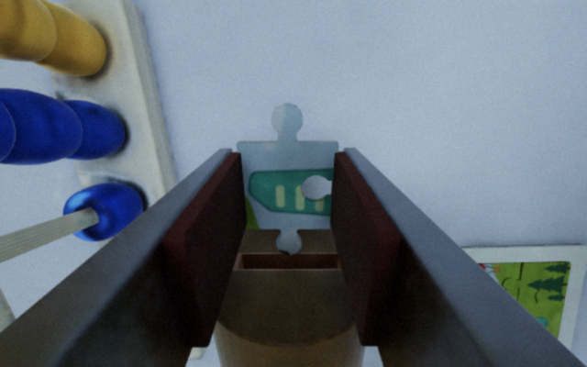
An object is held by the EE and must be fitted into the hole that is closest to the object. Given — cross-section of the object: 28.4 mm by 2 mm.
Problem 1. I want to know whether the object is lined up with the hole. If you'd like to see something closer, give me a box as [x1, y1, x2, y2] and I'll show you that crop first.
[140, 20, 430, 310]
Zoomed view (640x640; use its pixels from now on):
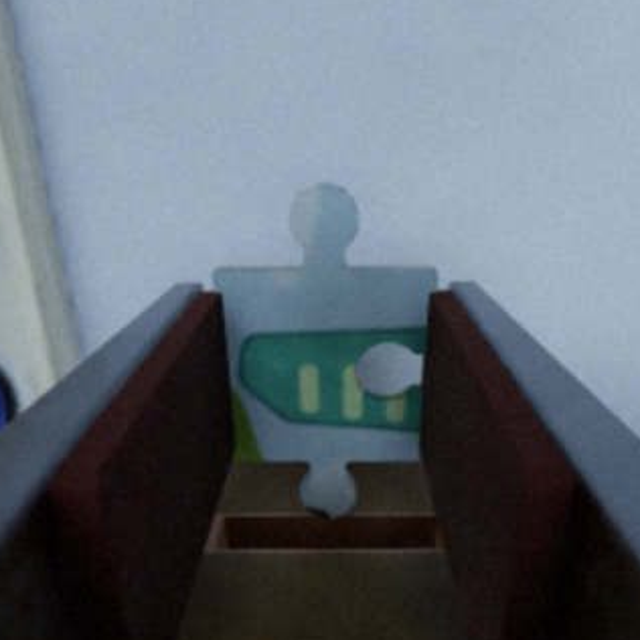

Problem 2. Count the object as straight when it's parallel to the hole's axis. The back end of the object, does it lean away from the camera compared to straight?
Yes

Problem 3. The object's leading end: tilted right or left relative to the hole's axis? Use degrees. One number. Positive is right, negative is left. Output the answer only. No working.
-1

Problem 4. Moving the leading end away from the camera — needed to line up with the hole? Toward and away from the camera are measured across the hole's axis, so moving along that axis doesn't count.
No

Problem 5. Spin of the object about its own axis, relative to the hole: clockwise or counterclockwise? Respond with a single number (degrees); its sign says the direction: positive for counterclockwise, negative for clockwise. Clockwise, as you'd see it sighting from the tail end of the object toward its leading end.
0
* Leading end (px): (328, 514)
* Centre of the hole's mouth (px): (330, 532)
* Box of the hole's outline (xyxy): [214, 515, 445, 549]
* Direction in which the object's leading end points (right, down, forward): [0.00, 0.92, 0.40]
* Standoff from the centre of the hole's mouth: 1 mm
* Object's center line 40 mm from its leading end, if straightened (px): (321, 260)
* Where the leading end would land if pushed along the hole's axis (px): (328, 517)
